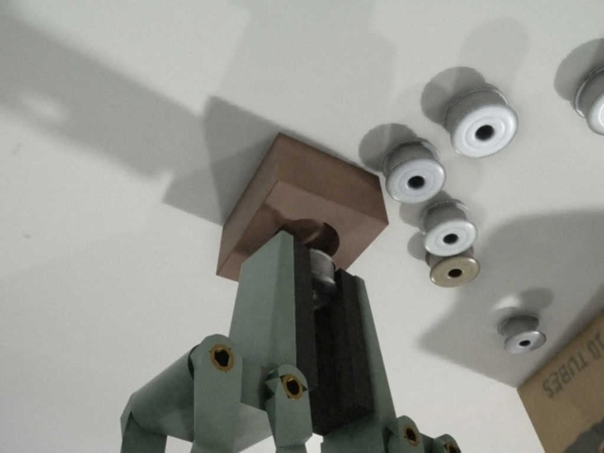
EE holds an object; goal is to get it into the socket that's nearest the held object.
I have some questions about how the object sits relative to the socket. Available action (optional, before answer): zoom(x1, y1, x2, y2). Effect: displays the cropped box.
zoom(250, 180, 370, 300)
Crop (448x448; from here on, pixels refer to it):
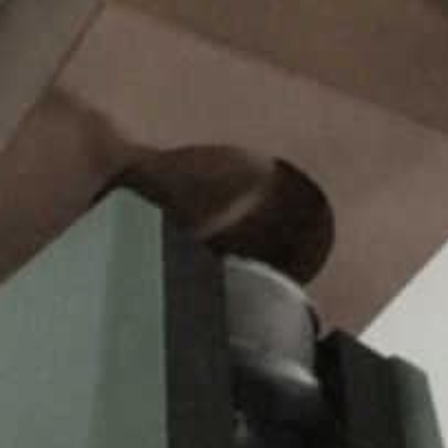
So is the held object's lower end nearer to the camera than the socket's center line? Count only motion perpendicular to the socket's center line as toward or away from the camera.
No
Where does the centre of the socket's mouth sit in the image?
[208, 235]
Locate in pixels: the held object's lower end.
[203, 326]
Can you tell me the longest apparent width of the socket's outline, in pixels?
253 px
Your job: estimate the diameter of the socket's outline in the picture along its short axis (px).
173 px
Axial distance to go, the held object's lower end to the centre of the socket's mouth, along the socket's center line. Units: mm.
8 mm
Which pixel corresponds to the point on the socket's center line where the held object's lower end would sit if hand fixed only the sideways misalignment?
[210, 301]
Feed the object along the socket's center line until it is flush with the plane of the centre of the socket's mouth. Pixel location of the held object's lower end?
[201, 260]
